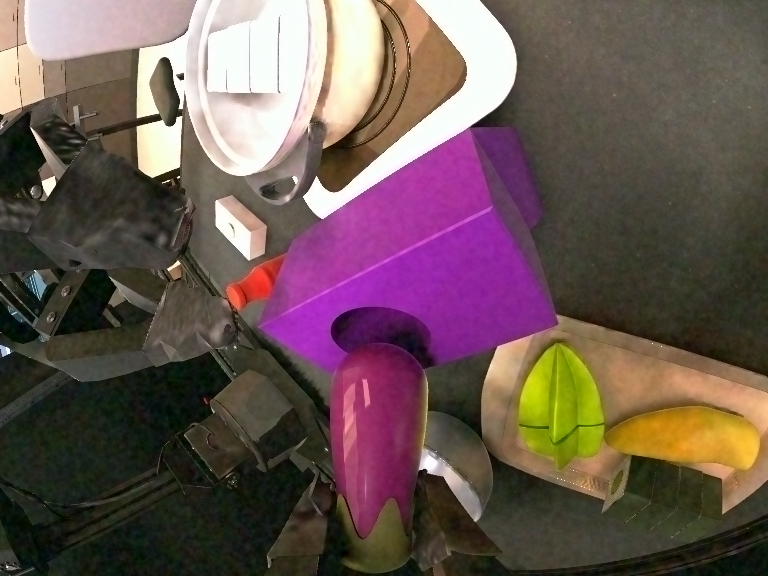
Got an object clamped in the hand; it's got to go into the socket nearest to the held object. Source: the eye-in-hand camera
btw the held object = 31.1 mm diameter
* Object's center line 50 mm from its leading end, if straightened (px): (363,496)
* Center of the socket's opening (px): (380,338)
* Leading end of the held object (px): (381,345)
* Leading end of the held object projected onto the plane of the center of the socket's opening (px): (382,338)
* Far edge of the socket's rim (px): (377,362)
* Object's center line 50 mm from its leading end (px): (375,497)
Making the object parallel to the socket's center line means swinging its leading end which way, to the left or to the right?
Right
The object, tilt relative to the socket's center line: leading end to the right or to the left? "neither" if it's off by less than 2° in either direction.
Left
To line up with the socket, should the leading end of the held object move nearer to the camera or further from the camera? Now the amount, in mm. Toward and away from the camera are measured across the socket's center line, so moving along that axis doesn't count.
Nearer, 0.1 mm
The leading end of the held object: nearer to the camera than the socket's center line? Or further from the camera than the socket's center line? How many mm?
Further, 0.1 mm
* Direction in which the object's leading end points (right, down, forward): [0.03, -0.87, 0.49]
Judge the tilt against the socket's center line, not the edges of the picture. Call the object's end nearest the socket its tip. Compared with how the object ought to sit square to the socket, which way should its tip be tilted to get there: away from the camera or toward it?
Away from the camera
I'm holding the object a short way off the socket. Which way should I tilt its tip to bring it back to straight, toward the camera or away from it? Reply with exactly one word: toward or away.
away
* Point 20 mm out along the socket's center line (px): (374,391)
